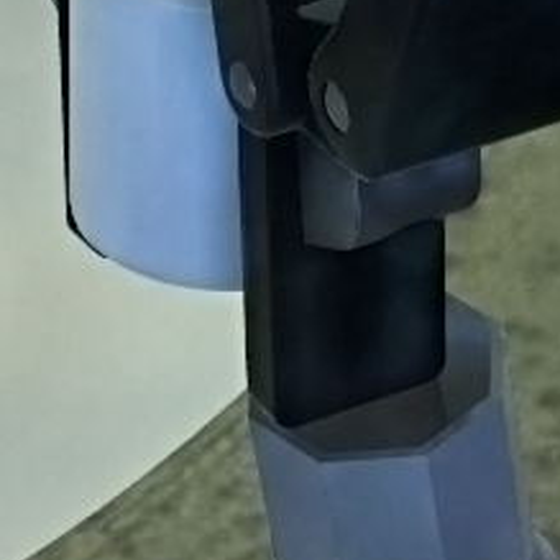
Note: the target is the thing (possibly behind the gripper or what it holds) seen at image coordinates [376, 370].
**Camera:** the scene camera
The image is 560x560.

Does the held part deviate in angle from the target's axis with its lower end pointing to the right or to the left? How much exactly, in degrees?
left, 9 degrees

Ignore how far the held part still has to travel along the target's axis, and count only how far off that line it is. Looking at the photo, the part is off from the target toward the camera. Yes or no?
No

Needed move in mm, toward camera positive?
11.8 mm

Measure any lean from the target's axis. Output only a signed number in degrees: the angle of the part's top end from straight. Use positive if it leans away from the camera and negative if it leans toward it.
10

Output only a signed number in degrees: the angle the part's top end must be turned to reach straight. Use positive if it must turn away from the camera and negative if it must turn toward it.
-10

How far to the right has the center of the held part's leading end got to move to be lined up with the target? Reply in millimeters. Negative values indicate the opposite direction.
12.8

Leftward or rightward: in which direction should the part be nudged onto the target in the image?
Rightward

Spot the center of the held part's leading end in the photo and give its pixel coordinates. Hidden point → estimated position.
(229, 216)

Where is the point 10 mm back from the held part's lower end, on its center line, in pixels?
(228, 136)

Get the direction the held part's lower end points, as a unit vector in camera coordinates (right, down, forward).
[-0.06, 0.85, 0.52]

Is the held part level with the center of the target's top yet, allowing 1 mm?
no

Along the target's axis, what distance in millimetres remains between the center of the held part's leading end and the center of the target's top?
15.7 mm

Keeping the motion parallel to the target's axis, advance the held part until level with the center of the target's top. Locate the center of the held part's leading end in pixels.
(249, 321)

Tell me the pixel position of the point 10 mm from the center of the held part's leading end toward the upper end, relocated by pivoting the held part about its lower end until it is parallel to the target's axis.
(215, 147)

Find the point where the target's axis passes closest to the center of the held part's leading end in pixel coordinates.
(358, 265)
